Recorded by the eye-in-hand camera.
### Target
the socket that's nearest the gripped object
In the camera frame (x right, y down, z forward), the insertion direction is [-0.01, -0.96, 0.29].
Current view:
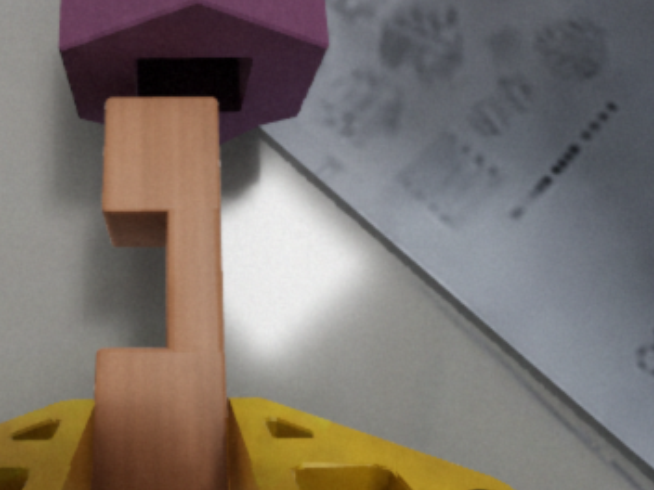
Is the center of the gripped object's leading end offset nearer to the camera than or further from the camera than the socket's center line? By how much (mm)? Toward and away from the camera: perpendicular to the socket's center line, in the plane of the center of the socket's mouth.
0 mm
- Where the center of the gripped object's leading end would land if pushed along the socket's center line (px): (162, 88)
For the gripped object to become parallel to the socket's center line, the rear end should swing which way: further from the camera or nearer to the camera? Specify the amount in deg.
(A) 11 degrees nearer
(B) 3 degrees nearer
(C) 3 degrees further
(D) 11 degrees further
C
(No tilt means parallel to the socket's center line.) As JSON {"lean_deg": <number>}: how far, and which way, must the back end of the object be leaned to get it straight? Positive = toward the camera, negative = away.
{"lean_deg": -3}
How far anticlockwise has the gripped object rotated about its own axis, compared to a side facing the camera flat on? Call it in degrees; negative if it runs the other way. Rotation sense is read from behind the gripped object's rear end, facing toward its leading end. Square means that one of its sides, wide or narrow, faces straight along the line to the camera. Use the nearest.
1
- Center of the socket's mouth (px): (190, 87)
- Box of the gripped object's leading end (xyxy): [104, 94, 218, 146]
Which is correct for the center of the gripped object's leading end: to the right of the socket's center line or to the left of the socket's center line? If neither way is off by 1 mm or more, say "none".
Left
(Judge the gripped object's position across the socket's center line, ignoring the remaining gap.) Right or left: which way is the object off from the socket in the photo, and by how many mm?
Left, 5 mm
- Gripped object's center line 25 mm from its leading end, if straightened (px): (163, 258)
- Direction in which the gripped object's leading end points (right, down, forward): [0.00, -0.94, 0.35]
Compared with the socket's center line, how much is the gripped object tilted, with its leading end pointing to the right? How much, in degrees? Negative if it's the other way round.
1
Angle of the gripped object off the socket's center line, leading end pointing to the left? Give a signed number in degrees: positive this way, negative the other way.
-1
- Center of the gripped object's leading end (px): (162, 122)
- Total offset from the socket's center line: 5 mm
